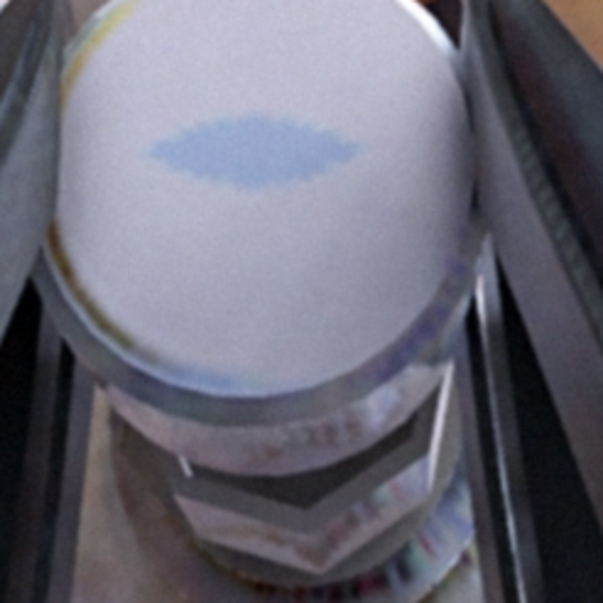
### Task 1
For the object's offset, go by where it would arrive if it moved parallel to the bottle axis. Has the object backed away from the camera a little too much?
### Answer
Yes

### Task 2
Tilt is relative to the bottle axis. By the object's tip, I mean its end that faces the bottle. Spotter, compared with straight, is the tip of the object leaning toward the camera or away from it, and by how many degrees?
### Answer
Away from the camera, 5°

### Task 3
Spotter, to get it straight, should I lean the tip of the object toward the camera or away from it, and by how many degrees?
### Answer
Toward the camera, 5°
